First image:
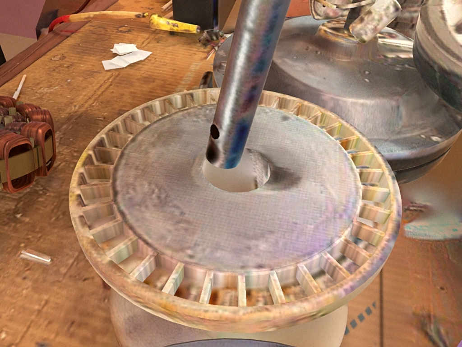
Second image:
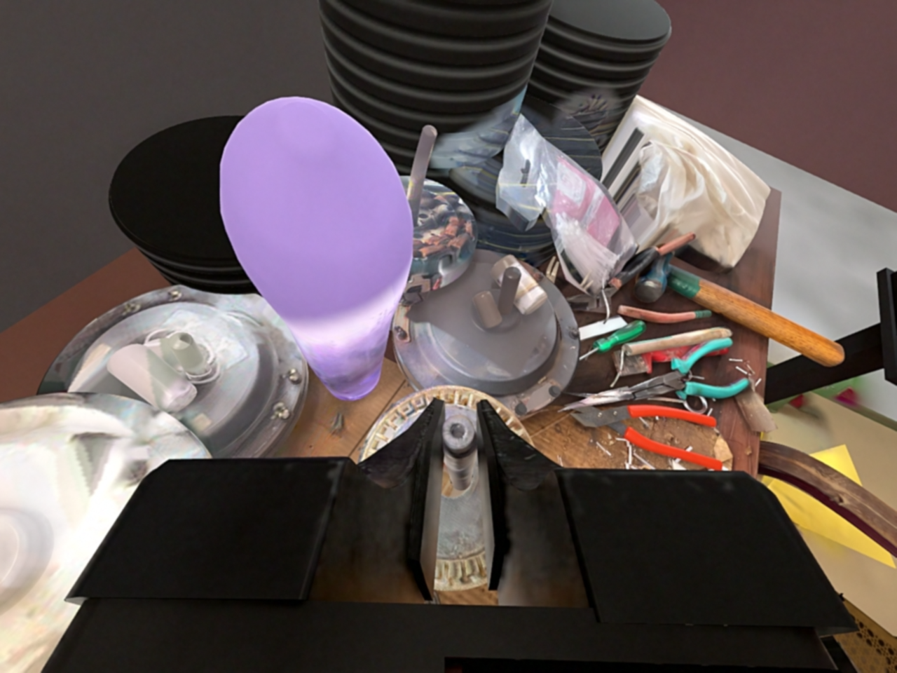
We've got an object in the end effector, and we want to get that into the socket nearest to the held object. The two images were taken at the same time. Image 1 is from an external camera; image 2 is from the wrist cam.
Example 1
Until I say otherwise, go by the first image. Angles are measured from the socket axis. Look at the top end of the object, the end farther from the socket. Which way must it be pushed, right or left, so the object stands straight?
Left

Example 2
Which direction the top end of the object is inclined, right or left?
It is inclined to the right.

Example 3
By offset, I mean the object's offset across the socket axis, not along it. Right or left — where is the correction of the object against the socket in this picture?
Right

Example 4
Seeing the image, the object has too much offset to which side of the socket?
The left

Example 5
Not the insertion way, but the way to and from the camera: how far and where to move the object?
1 mm closer to the camera

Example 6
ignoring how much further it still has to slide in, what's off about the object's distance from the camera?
it's too far
